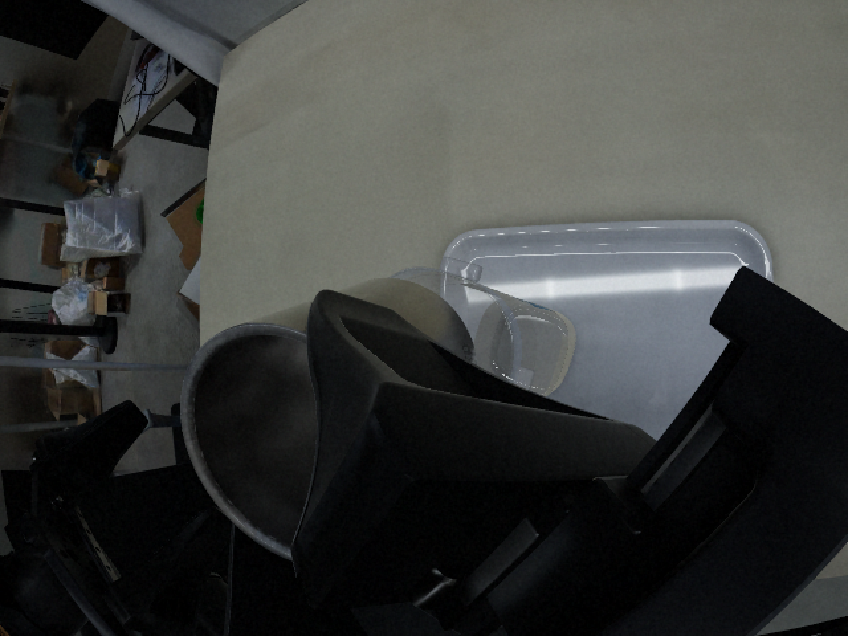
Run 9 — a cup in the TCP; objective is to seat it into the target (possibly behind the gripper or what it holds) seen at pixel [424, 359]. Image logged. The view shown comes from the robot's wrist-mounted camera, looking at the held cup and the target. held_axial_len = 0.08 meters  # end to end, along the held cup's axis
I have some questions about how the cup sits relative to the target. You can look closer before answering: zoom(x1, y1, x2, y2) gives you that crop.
zoom(100, 166, 570, 636)
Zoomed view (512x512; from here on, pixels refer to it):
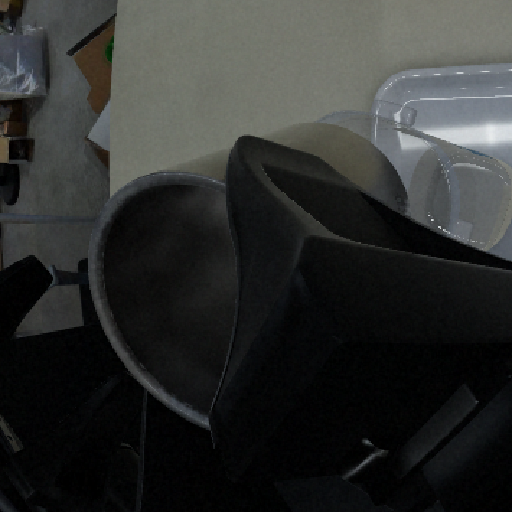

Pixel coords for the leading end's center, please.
x=317, y=216

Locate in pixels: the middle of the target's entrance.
x=353, y=210

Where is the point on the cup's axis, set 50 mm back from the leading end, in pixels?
x=256, y=272

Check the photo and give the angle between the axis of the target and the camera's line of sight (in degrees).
30°

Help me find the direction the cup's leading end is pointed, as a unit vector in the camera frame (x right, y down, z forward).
[0.27, -0.21, 0.94]

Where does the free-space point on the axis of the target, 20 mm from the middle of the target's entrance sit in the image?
x=325, y=213

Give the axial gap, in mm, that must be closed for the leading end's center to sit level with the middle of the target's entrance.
19 mm

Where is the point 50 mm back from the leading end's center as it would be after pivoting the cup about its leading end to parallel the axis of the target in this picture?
x=217, y=226

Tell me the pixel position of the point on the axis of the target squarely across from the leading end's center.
x=328, y=213

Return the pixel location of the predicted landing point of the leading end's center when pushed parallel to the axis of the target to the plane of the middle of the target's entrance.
x=343, y=213

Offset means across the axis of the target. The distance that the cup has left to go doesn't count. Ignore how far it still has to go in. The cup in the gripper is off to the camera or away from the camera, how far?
Away from the camera, 5 mm.

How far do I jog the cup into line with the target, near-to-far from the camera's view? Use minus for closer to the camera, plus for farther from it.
-5 mm

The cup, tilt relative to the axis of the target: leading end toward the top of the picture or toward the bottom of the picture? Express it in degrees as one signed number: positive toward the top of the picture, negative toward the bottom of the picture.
+16

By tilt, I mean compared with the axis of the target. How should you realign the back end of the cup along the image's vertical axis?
Tilt it up

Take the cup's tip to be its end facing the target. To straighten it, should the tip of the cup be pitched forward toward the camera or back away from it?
The tip should be pitched forward toward the camera.

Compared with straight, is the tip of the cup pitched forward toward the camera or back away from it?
The tip is pitched back away from the camera.
